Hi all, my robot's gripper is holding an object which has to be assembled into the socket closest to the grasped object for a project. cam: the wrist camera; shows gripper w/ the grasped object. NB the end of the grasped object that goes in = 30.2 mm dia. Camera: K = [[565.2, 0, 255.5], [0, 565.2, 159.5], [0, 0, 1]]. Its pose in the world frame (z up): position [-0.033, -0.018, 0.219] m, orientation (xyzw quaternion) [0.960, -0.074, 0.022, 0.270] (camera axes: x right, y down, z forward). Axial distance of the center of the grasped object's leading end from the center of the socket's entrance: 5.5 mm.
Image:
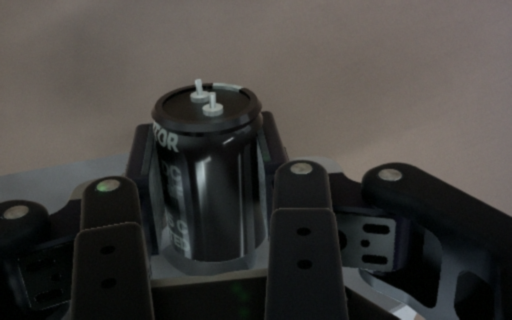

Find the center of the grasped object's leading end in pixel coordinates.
(218, 233)
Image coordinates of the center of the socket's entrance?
(209, 246)
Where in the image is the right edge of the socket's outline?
(257, 257)
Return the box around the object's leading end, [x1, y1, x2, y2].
[169, 206, 267, 264]
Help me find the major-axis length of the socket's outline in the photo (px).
100 px
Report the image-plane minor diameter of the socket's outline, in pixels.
63 px
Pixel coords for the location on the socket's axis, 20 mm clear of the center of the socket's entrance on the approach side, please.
(221, 194)
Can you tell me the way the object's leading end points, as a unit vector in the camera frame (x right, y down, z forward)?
[0.04, 0.87, 0.49]
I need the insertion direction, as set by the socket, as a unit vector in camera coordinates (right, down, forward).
[-0.22, 0.84, 0.49]
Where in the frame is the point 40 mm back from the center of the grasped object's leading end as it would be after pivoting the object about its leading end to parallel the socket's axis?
(245, 119)
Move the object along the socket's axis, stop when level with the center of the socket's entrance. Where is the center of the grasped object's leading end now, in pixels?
(215, 246)
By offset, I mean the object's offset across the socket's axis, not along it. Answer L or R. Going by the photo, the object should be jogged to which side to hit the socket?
L
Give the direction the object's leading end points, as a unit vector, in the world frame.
[-0.09, -0.99, 0.04]
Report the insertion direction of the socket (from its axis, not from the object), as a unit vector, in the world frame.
[-0.35, -0.94, 0.00]
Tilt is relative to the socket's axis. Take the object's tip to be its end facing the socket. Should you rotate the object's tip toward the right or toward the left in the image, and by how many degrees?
Toward the left, 15.0°
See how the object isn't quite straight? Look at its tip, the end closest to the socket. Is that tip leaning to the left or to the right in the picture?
Right
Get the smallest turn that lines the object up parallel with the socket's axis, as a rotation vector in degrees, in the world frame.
[2, -1, -15]
